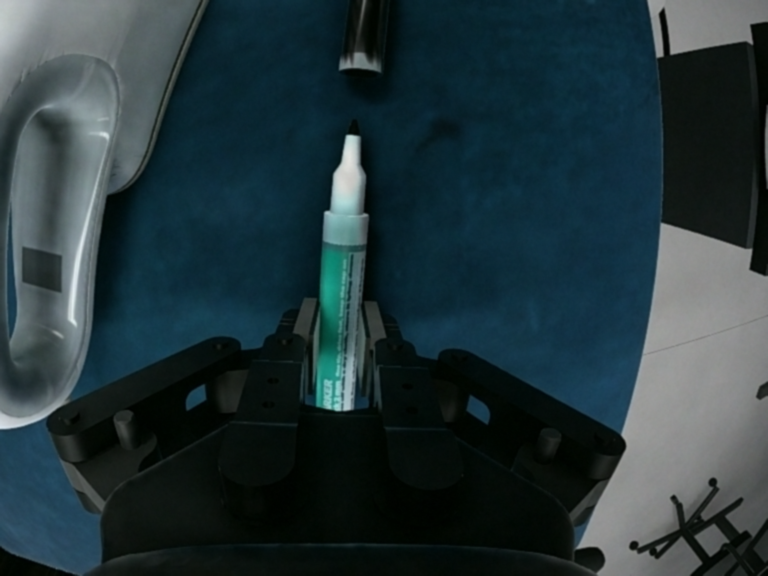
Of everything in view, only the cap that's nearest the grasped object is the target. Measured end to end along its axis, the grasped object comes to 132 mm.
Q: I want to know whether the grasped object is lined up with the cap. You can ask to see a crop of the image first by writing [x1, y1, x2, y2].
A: [280, 20, 450, 190]
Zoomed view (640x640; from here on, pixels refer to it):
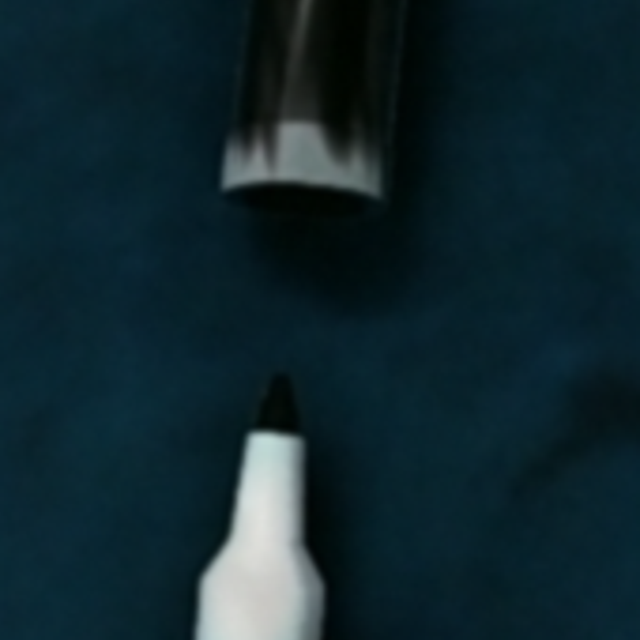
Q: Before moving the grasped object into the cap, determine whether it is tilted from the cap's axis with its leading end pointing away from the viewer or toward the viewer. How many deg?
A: 1° away
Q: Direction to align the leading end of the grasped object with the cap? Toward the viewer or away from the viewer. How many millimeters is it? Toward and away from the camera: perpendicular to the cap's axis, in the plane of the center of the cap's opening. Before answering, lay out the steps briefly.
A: Leading end at [282, 375], cap at [303, 202]
Gap along the axis ≈ 17.7 mm
Pushed straight in, it lands at [300, 197]
Its miss has a component of 5.5 px toward the viewer
Scale that way ≈ 2.34 px/mm
Offset = 5.5 / 2.34 = 2.4 mm
=> 2.4 mm away
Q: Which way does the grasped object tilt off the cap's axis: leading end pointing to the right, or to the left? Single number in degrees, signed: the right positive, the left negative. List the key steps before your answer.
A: Leading end at [282, 375]
20 mm back along its center line: [262, 582]
If it were straight, that would be at [263, 582]
The difference has a component of 0.0 px to the left
At about 10.56 px/mm, that's 0.0 / 10.56 = 0.0 mm
Its tail end leans asin(0.0 / 20) = 0° that way
=> 0
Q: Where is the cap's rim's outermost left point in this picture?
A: [239, 197]
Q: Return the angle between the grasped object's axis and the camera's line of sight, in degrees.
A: 83
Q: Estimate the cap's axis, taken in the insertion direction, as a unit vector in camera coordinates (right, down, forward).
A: [0.10, -0.95, -0.30]
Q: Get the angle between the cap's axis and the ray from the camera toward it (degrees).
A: 77
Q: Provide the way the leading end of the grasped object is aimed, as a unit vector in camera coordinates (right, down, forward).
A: [0.09, -0.95, -0.29]
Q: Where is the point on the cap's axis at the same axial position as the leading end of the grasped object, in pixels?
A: [286, 378]
